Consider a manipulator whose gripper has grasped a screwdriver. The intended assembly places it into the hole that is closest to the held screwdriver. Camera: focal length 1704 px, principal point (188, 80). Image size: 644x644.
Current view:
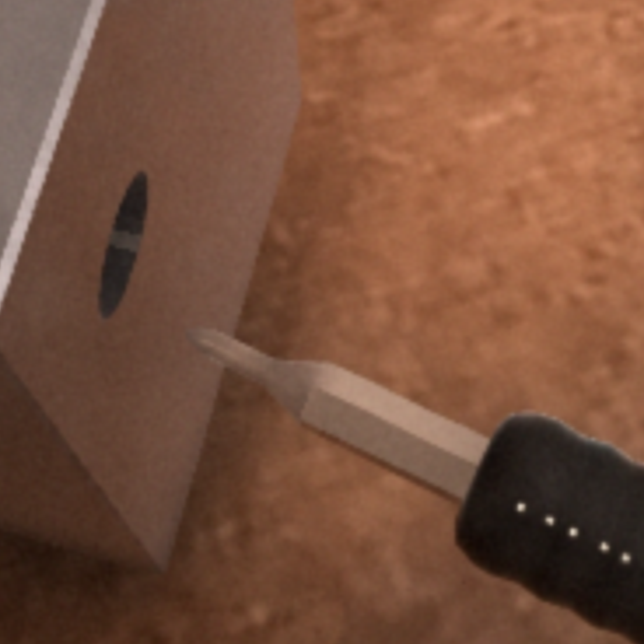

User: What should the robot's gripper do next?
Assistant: Swing the screwdriver's rear end 11° up in the image and 3° away from the camera, pivoting on its leading end. Shift the screwdriver 4 mm up in the image and 2 mm away from the camera. Then guide it straight in.
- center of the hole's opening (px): (124, 244)
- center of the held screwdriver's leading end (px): (186, 331)
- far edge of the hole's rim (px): (138, 250)
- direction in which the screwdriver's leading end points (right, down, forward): [-0.88, -0.39, 0.26]
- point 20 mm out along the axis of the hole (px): (425, 322)
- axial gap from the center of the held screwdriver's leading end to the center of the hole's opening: 6 mm
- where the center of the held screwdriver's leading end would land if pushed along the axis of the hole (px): (102, 309)
